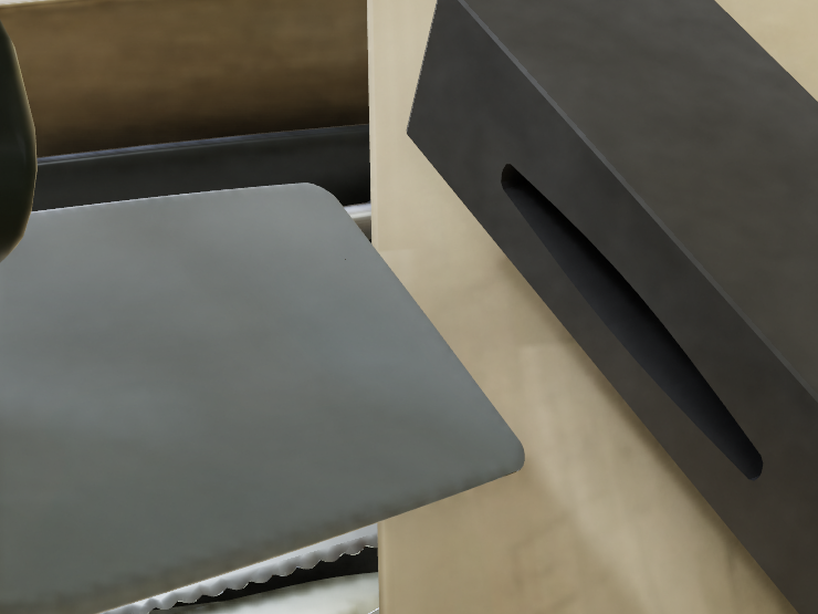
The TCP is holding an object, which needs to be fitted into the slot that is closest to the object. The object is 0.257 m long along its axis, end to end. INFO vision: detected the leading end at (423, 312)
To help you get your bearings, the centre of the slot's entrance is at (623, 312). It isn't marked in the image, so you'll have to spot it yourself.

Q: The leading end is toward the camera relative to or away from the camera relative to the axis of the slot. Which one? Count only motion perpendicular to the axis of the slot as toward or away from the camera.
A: away
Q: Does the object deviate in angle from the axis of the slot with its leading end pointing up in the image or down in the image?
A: down
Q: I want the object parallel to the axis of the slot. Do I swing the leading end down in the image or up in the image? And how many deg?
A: up, 2 degrees
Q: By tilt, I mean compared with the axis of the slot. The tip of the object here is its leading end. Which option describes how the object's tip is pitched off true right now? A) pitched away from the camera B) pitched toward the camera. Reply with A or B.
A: A
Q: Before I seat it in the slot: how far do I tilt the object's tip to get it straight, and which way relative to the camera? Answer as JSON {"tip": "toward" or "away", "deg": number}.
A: {"tip": "toward", "deg": 3}
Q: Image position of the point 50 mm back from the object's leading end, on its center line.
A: (47, 399)
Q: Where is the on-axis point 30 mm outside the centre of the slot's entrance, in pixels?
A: (435, 369)
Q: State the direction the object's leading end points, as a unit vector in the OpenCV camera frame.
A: [0.78, -0.22, 0.59]
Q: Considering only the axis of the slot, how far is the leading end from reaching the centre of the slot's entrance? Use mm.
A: 26.8 mm
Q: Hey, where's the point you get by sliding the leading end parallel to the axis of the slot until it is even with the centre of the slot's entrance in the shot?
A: (590, 265)
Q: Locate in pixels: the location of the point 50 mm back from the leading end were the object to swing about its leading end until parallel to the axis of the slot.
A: (45, 420)
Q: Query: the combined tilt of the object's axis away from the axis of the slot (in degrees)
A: 4 degrees
